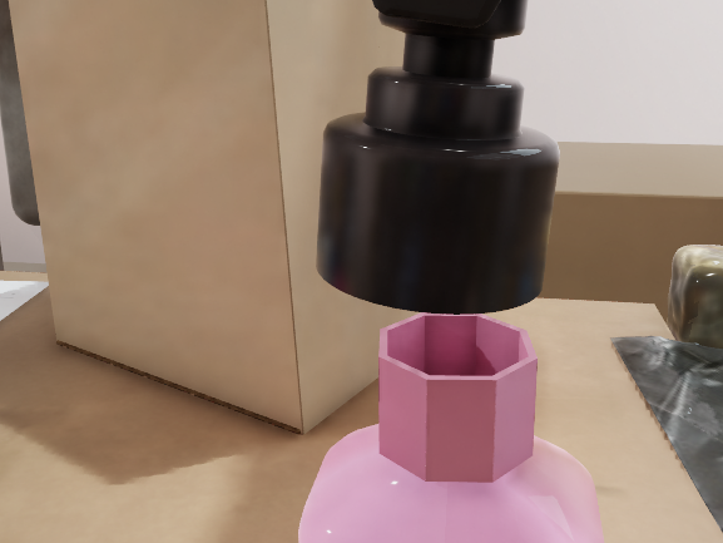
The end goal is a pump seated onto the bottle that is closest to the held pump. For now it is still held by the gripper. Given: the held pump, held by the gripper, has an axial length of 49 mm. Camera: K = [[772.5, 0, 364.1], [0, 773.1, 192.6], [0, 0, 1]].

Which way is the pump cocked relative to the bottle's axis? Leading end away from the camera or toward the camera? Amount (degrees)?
1° toward
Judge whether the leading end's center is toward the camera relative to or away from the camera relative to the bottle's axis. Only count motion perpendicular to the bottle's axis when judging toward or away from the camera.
toward
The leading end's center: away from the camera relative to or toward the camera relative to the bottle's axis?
toward
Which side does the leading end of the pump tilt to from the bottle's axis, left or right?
left
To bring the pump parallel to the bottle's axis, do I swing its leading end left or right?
right
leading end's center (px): (428, 269)
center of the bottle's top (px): (455, 343)
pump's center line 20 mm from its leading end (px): (439, 143)
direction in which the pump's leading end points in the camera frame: [-0.07, 0.97, 0.24]
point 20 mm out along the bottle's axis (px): (457, 238)
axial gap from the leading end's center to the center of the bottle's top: 1.98 cm
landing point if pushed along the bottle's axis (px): (427, 383)
